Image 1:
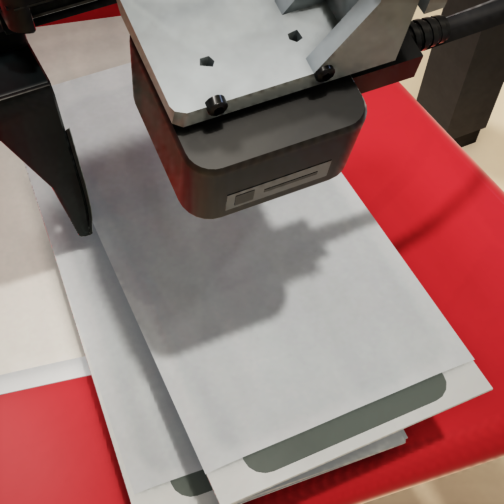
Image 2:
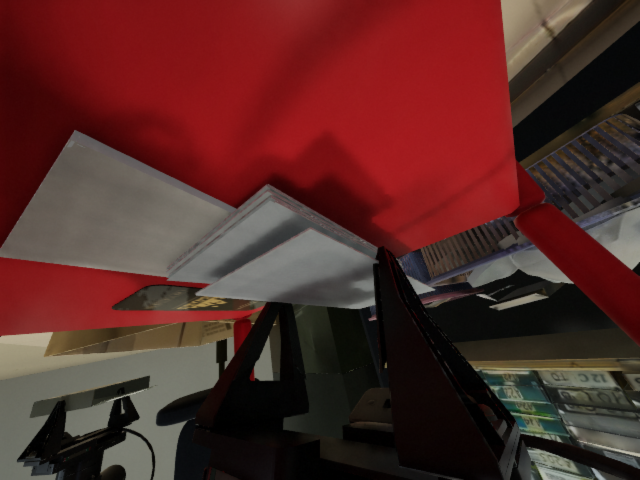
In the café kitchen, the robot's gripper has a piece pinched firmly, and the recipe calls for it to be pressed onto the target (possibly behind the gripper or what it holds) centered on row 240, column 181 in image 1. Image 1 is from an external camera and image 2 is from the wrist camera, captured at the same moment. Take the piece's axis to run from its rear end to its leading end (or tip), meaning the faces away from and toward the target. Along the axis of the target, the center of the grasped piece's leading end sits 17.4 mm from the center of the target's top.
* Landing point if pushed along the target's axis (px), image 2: (342, 268)

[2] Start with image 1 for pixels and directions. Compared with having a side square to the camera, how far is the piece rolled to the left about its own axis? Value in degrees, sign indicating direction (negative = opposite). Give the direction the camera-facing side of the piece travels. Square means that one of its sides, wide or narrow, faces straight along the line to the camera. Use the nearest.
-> -21.5

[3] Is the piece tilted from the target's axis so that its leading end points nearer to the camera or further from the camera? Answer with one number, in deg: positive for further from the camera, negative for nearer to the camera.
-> -2.5
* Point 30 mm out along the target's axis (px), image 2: (330, 313)

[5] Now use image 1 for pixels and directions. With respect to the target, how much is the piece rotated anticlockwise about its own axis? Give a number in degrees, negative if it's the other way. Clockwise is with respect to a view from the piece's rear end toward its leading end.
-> 2.6

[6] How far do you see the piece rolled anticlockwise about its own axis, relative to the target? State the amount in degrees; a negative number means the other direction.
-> 2.6

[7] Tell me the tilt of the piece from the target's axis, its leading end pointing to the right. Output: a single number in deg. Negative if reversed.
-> 4.3

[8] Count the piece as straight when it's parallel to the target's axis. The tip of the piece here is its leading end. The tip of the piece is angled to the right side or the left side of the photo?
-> It is angled to the right side.
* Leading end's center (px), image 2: (348, 290)
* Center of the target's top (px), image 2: (321, 273)
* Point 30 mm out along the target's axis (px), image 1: (181, 184)
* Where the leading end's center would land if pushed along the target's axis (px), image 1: (229, 251)
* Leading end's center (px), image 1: (231, 220)

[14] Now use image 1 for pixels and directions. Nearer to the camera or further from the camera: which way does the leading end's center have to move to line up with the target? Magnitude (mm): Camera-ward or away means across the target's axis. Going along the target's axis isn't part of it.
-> 4 mm further
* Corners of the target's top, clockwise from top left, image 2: (164, 281), (270, 201), (404, 268), (335, 294)
